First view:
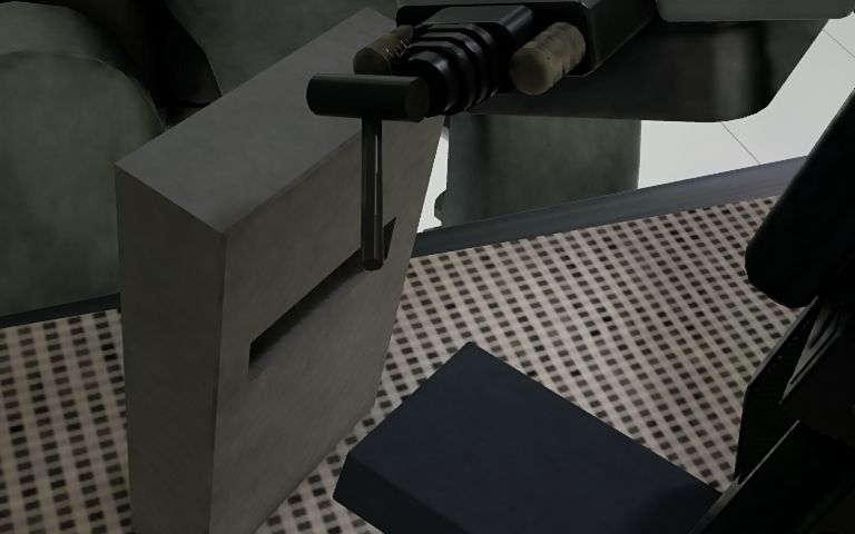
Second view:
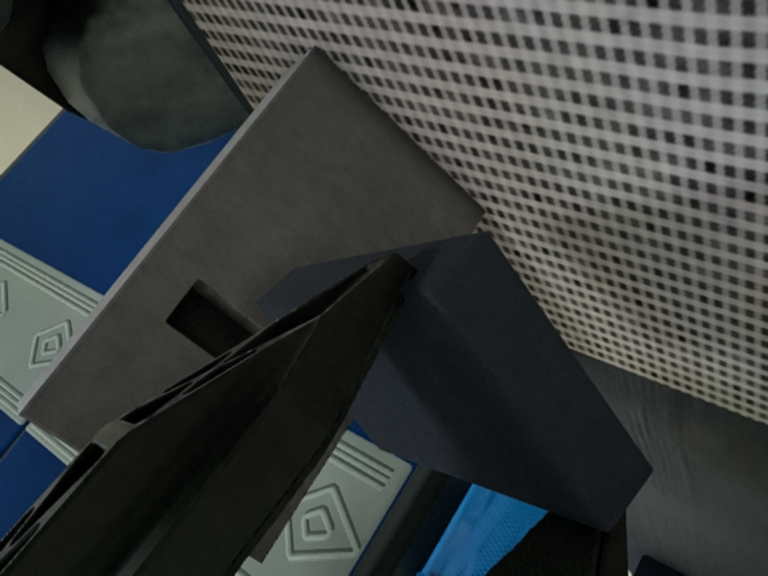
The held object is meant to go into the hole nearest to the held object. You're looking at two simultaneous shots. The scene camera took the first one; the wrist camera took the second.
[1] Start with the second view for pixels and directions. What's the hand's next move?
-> Twist the held object 12° counterclockwise, as seen from its rear end. Move the held object 1.8 mm toward the bottom of the picture and 10.3 mm to the near side. Then slide it straight in.
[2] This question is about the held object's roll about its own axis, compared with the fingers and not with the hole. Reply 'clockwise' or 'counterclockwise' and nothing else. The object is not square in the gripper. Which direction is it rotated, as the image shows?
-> clockwise
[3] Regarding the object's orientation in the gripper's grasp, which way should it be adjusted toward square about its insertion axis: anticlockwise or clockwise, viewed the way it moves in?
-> Anticlockwise
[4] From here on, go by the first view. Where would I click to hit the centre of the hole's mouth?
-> [325, 296]
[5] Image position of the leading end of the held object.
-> [404, 413]
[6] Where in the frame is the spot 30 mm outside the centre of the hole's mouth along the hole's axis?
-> [447, 376]
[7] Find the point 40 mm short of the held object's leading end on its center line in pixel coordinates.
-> [583, 530]
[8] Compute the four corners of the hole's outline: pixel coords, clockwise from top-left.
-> [250, 343], [396, 215], [387, 258], [246, 386]
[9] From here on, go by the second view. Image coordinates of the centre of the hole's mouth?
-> [256, 355]
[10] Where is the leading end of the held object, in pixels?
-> [338, 360]
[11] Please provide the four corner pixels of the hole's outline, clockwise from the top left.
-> [198, 278], [339, 385], [311, 427], [164, 321]
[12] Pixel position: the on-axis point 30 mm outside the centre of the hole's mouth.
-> [299, 362]
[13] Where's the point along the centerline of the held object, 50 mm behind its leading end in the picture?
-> [459, 381]
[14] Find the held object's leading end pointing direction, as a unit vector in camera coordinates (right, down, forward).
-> [-0.45, 0.02, 0.89]
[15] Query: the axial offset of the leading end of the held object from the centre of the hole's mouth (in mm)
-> 26.9 mm
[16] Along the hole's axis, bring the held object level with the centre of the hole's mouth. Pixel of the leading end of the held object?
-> [296, 354]
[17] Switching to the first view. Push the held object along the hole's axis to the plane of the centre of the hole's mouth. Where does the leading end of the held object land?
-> [296, 340]
